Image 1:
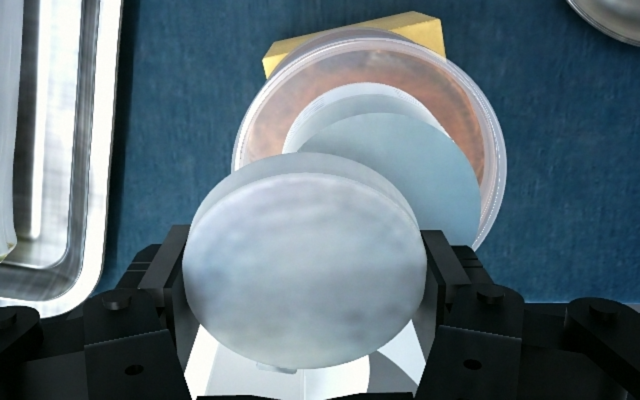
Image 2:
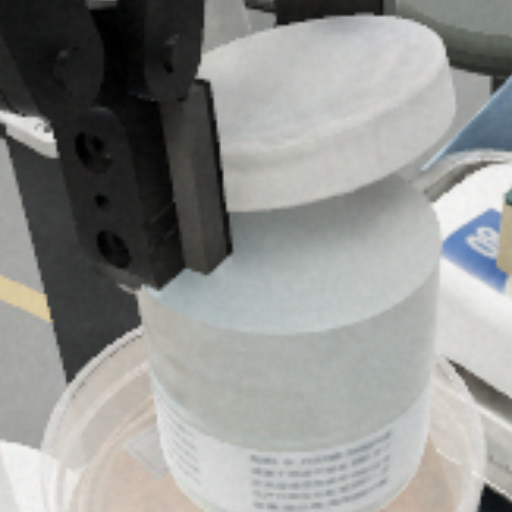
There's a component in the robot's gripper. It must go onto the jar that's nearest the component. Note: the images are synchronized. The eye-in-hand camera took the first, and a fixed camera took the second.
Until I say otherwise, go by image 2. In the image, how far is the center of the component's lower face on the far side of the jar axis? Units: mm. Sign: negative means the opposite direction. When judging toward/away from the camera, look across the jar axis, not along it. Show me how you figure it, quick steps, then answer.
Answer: Image 2: leading end at [300, 131], jar at [284, 229]
Image 1: leading end at [305, 254], jar at [377, 215]
Let g be the gap along the axis, d the offset away from image 2's camera, and s the offset to the right in image 2
s ≈ 3.5 mm
In image 2 it looks 15.6 mm out along the axis: 0.83 g + 0.56 d - 0.01 s = 15.6
In image 1 it looks -17.9 mm across the axis (right is positive): -0.95 d - 0.3 s = -17.9
Solving: g = 6.9 mm, d = 17.7 mm
Answer: 17.7
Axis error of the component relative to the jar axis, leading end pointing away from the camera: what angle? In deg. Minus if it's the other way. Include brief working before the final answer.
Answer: Leading end at [300, 131]
10 mm back along its center line: [284, 74]
If it were straight, that would be at [296, 75]
The difference has a component of 2.6 px away from the camera
At about 2.7 px/mm, that's 2.6 / 2.7 = 1.0 mm
Its tail end leans asin(1.0 / 10) = 6° that way, so its leading end points towards the camera
Answer: -6
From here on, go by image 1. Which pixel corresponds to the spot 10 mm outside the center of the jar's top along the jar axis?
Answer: [381, 231]
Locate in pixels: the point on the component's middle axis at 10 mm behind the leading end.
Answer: [305, 282]
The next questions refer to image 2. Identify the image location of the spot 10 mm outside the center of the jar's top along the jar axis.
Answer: [280, 172]
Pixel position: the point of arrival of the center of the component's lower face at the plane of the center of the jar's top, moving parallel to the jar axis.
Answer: [303, 168]
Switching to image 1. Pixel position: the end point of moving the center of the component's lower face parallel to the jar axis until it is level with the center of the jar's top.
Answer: [305, 242]
